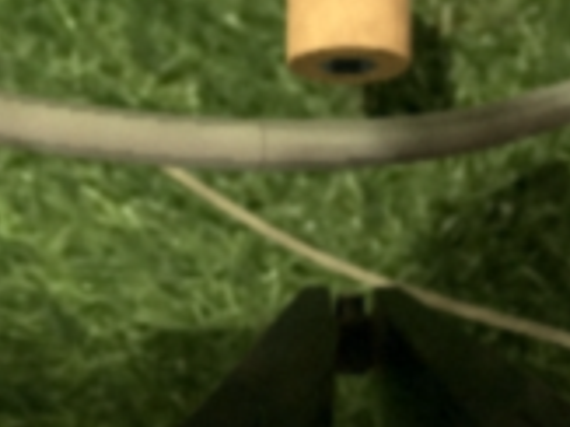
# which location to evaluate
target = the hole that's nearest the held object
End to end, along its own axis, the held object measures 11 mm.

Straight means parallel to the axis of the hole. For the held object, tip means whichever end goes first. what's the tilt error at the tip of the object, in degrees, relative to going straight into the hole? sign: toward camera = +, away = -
+15°
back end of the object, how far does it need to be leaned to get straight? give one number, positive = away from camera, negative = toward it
-15°
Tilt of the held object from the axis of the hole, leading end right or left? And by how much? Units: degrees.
right, 1°
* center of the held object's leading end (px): (350, 293)
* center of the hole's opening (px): (348, 66)
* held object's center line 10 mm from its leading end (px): (349, 356)
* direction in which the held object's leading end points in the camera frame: [0.01, -0.99, -0.12]
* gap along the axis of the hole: 35 mm
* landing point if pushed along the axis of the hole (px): (350, 74)
